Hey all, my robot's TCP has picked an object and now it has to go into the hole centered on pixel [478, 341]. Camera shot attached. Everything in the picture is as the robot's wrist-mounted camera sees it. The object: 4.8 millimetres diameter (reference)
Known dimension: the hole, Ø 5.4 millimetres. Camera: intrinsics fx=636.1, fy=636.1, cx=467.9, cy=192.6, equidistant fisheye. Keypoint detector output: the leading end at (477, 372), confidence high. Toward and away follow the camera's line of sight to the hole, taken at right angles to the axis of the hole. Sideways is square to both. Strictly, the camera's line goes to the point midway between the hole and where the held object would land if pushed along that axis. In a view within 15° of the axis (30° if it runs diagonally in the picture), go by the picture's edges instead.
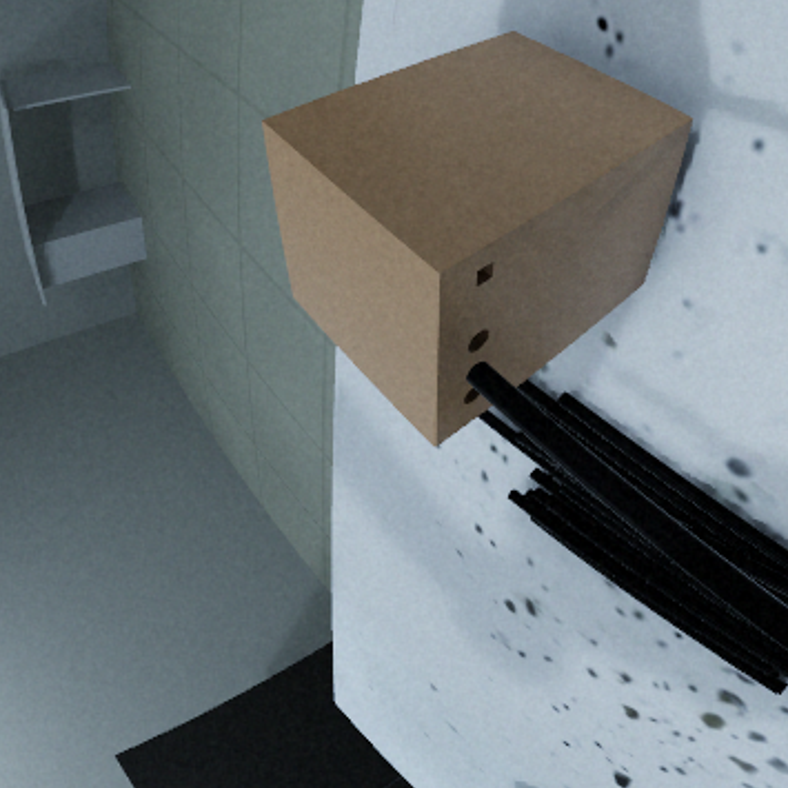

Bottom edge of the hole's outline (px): (468, 352)
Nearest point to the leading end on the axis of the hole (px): (502, 361)
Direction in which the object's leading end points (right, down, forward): [-0.62, -0.40, 0.68]
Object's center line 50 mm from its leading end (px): (701, 561)
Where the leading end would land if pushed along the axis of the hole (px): (453, 351)
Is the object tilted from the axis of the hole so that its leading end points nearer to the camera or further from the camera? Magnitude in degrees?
Further, 9°
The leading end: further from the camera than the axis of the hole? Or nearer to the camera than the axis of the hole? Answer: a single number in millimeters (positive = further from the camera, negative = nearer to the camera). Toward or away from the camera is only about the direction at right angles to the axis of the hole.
-5.2
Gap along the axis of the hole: 6.3 mm
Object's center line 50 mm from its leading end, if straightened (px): (703, 560)
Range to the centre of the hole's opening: 12.0 cm
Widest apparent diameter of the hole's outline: 29 px
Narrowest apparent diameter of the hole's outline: 12 px
